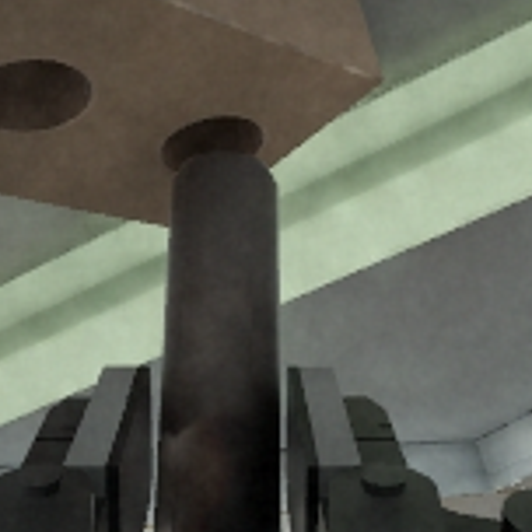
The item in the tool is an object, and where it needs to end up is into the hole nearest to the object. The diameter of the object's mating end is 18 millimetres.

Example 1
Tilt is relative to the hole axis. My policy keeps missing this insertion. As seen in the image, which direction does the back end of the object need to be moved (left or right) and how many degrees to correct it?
Right, 13 degrees

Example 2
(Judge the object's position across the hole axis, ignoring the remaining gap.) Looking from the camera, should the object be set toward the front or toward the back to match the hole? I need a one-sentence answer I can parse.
It should be set toward the back.

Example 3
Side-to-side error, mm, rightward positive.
1.1 mm

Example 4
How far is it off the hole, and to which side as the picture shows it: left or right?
1.1 mm to the right

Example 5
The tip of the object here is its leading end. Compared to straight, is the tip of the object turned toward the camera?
Yes
